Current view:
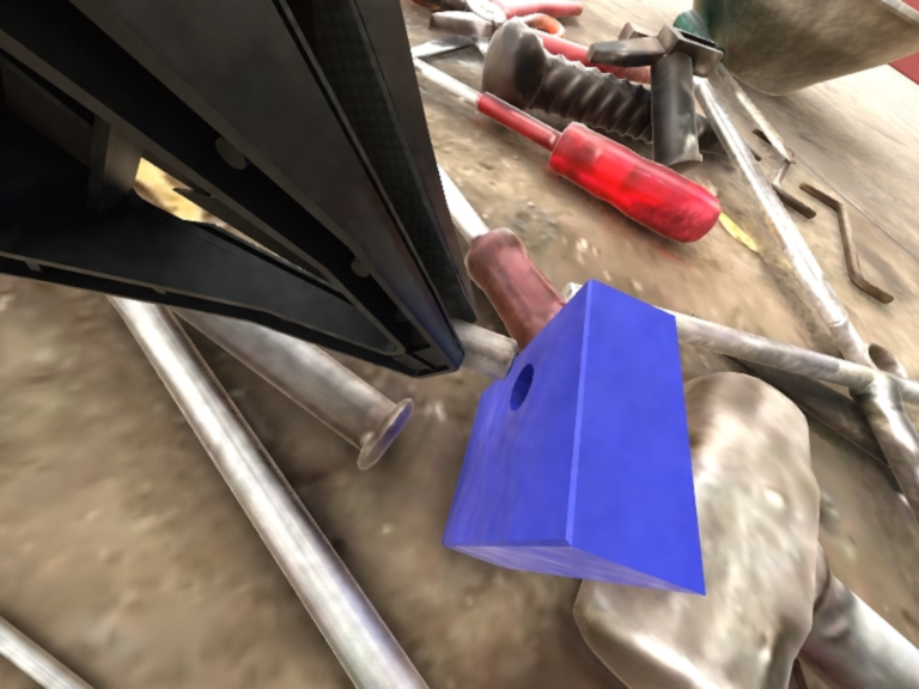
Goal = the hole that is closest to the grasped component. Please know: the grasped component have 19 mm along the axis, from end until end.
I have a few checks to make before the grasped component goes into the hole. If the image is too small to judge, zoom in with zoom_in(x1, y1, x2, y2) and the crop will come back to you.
zoom_in(450, 290, 590, 430)
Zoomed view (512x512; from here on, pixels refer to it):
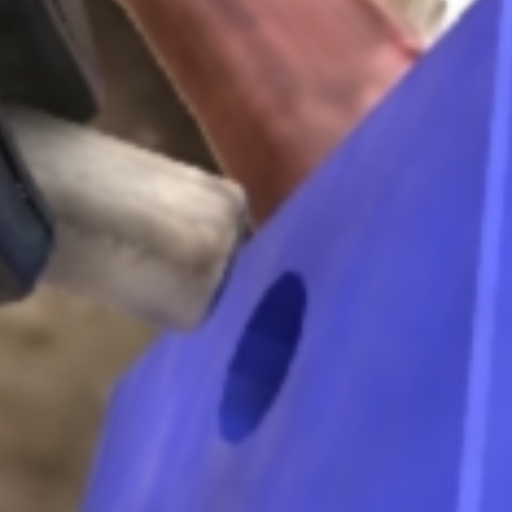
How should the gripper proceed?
Swing the grasped component's tail end 2.3° up in the image and 2.6° towards the camera, pivoting on its leading end. Move the grasped component 4.4 mm down in the image and 2.2 mm away from the camera. Then slide it straight in.
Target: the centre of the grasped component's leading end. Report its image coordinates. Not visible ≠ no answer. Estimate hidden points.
(219, 263)
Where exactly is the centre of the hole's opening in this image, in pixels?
(260, 357)
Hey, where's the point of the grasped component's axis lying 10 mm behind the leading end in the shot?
(66, 207)
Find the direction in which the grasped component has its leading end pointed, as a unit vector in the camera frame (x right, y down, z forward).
[0.94, 0.34, 0.05]
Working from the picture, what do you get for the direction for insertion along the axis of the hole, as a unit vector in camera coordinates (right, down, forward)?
[0.92, 0.38, 0.10]
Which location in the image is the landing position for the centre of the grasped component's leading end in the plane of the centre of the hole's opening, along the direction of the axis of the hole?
(297, 296)
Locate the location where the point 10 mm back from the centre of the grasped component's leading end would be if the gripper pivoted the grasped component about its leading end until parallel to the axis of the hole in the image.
(69, 201)
